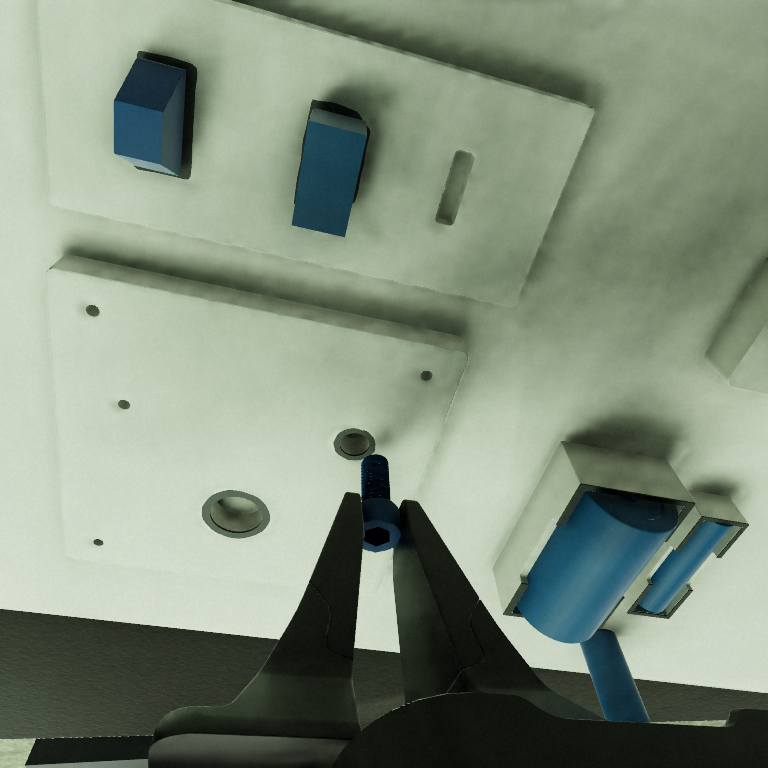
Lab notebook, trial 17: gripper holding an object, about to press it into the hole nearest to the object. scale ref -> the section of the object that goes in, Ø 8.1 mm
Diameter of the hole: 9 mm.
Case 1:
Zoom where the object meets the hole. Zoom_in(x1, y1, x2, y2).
zoom_in(330, 410, 470, 550)
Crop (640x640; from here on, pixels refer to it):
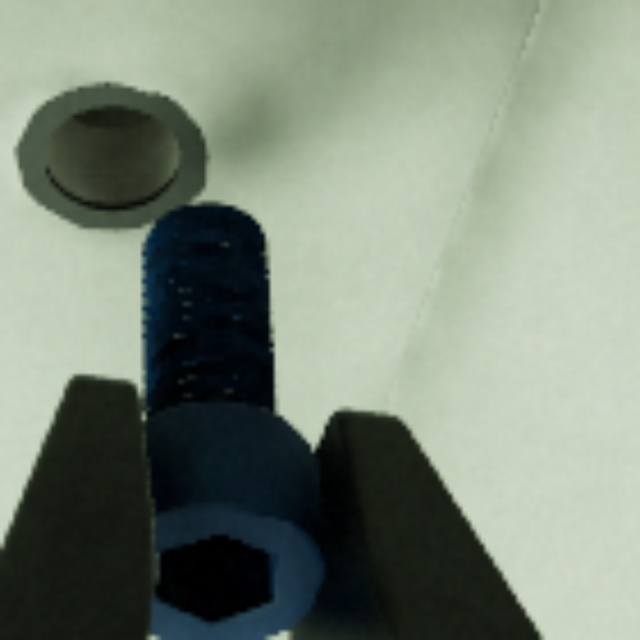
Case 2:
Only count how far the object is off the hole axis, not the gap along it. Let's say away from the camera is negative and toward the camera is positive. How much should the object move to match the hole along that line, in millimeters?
+1.8 mm
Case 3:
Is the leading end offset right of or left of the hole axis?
Right
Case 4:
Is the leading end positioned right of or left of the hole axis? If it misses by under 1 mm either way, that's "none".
Right
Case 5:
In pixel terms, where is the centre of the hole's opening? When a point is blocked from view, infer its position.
(112, 159)
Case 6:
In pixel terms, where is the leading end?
(204, 243)
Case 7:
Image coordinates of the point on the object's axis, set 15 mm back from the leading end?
(210, 411)
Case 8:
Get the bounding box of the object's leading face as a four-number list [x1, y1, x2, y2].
[141, 195, 267, 289]
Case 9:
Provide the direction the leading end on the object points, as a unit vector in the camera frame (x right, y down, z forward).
[-0.04, -0.57, 0.82]
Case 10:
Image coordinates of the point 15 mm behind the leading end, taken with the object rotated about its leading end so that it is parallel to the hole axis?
(210, 408)
